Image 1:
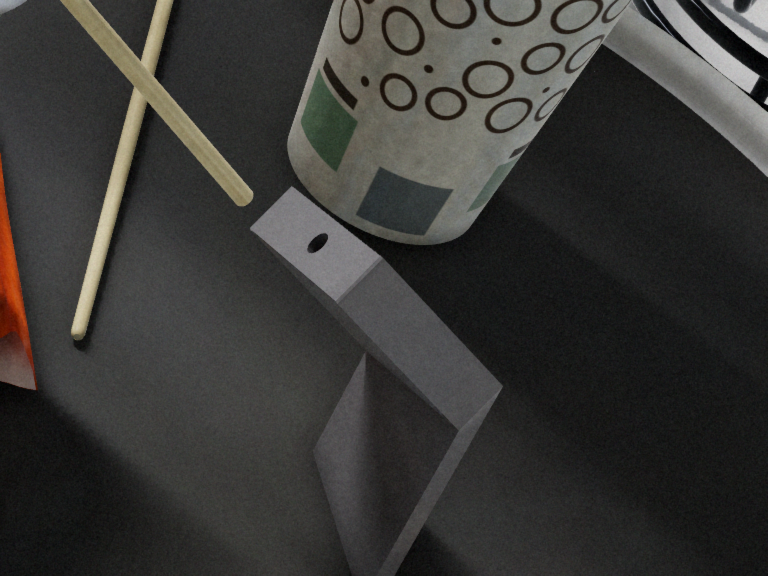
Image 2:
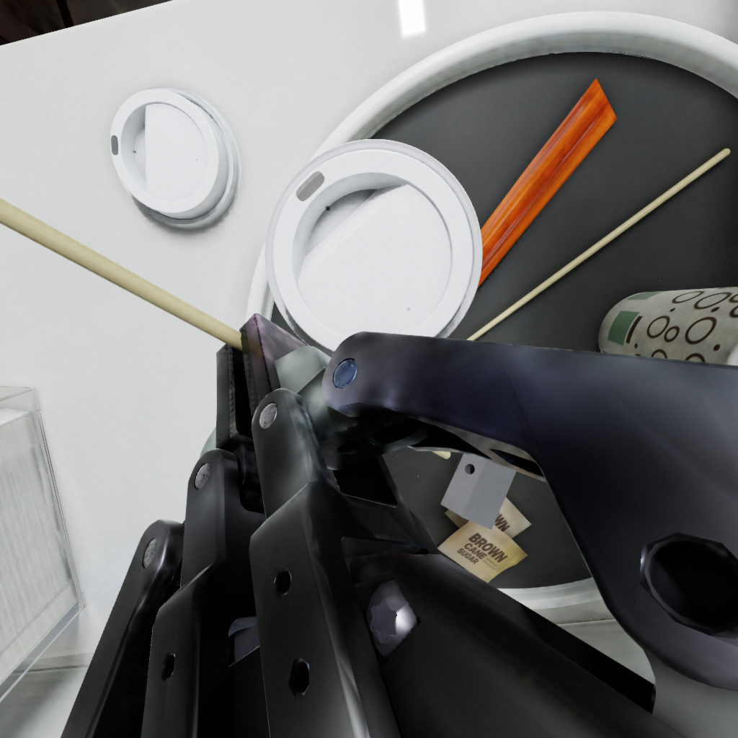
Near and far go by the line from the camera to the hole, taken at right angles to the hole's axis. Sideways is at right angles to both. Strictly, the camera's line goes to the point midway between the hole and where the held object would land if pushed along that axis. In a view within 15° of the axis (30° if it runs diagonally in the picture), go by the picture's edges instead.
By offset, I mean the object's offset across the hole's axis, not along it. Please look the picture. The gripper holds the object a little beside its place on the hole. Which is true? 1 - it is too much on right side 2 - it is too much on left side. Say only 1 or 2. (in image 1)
2
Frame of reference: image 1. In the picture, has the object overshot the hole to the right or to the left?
It has overshot to the left.
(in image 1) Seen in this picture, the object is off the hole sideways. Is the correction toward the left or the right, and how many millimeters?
Toward the right, 5.1 mm
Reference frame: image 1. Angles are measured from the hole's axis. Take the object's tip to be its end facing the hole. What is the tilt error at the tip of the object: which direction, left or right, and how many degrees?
Left, 3°
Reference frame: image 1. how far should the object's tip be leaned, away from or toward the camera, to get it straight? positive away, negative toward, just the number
-3°
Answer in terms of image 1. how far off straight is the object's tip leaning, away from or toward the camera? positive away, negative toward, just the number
+3°
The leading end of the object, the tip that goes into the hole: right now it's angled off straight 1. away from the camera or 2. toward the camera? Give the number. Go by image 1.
1
